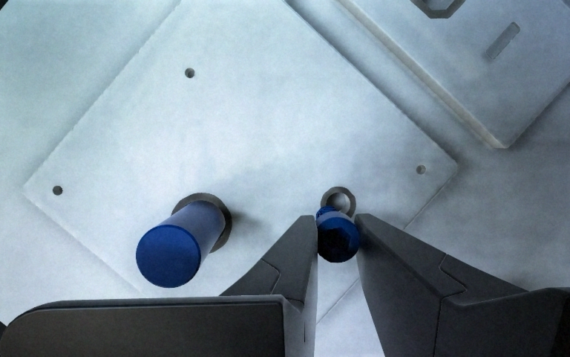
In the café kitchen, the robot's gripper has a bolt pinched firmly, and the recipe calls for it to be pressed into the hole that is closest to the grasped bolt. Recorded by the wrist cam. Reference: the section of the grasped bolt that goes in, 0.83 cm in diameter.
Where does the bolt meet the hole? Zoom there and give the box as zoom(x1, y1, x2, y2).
zoom(280, 170, 380, 270)
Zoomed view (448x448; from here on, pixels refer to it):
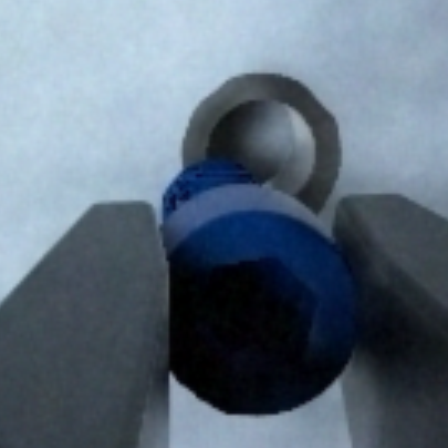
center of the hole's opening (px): (261, 154)
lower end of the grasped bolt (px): (214, 210)
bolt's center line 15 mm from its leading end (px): (234, 259)
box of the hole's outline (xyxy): [206, 99, 316, 209]
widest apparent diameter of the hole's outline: 112 px
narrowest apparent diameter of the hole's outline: 109 px
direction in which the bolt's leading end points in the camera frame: [0.02, -0.12, 0.99]
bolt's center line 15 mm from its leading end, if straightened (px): (245, 251)
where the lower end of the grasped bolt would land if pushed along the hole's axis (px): (207, 201)
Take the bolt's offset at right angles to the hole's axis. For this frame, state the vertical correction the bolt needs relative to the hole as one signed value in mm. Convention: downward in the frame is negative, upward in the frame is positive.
+3.7 mm
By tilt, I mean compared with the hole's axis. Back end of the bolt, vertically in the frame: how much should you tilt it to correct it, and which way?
2°, up
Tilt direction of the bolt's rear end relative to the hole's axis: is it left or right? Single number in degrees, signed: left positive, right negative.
3
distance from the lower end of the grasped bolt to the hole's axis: 5.7 mm
